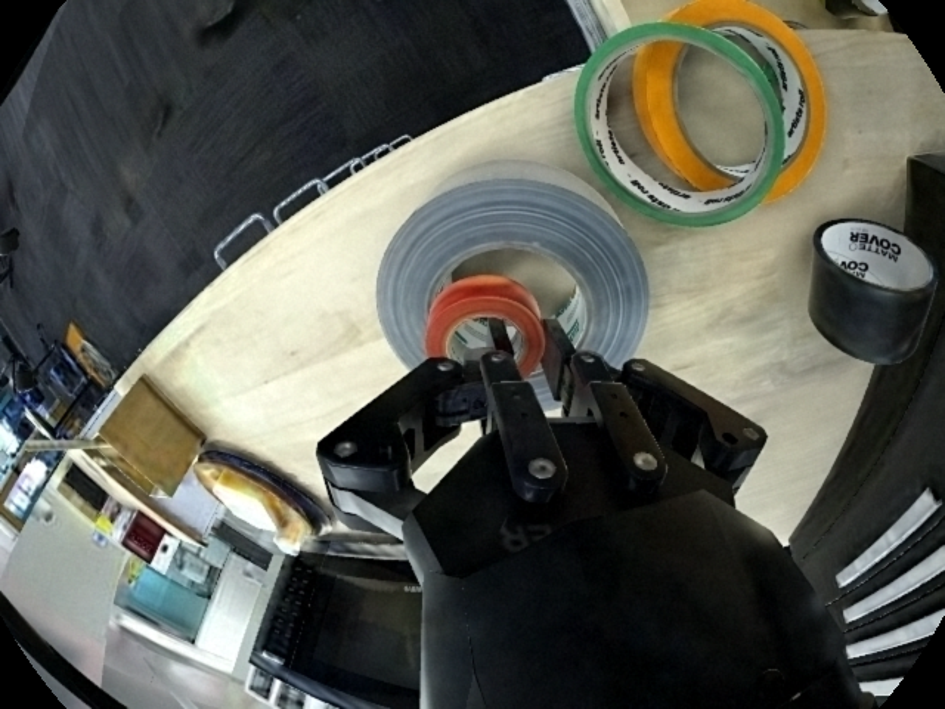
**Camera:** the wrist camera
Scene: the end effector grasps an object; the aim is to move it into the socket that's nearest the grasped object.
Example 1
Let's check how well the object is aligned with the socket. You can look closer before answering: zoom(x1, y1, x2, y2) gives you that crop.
zoom(360, 140, 700, 480)
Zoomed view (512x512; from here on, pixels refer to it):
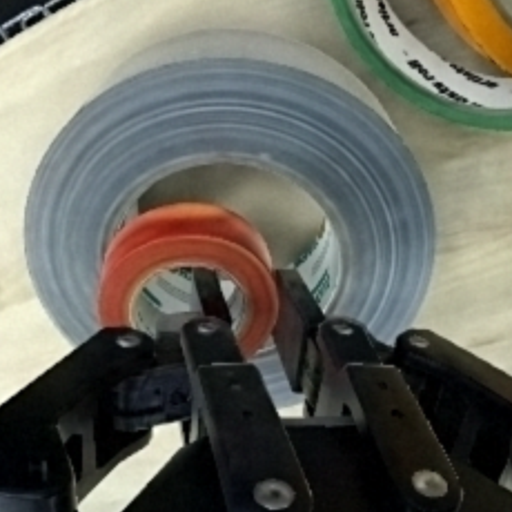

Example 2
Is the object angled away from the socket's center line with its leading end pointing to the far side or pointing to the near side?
Far side

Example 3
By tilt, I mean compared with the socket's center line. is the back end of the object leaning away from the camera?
no

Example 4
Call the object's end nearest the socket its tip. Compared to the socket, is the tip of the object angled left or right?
Left.

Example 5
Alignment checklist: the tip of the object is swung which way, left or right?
left
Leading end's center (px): x=187, y=277
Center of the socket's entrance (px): x=225, y=269
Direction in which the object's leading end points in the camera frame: [-0.02, -0.63, 0.78]
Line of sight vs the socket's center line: 35.0°
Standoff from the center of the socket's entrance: 5.7 mm
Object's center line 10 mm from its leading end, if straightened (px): x=183, y=296
